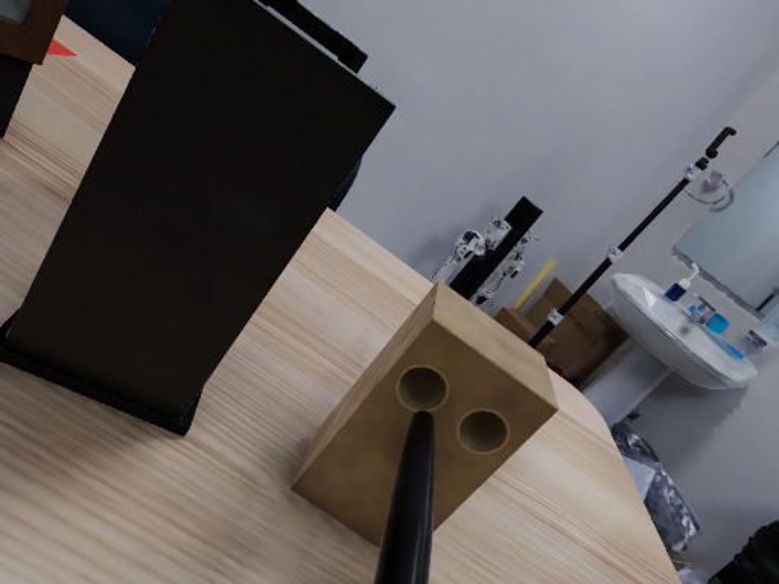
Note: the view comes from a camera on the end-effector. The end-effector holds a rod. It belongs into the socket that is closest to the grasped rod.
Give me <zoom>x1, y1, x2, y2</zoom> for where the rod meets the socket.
<zoom>320, 340, 500, 520</zoom>
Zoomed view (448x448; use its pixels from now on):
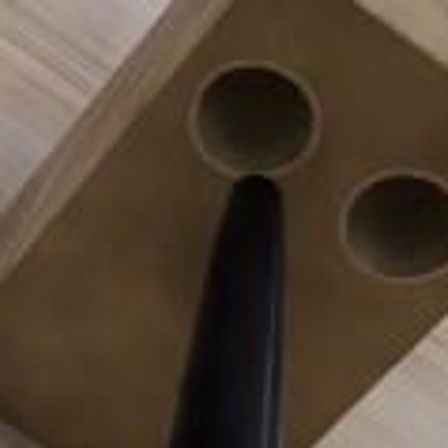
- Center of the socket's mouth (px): x=253, y=120
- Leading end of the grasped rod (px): x=256, y=192
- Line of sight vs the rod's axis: 32 degrees
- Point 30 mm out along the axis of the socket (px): x=233, y=256
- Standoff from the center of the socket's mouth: 6.3 mm
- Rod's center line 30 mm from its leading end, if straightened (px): x=235, y=344
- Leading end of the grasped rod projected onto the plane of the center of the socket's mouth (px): x=259, y=166

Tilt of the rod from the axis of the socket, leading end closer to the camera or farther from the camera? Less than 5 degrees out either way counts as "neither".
neither

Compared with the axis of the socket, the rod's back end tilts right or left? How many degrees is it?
0 degrees

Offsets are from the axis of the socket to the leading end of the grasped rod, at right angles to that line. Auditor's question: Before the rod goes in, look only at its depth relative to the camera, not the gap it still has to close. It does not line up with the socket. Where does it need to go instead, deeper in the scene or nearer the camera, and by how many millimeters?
Nearer the camera, 6.6 mm

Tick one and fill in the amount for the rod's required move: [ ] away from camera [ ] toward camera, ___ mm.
Toward camera, 6.6 mm
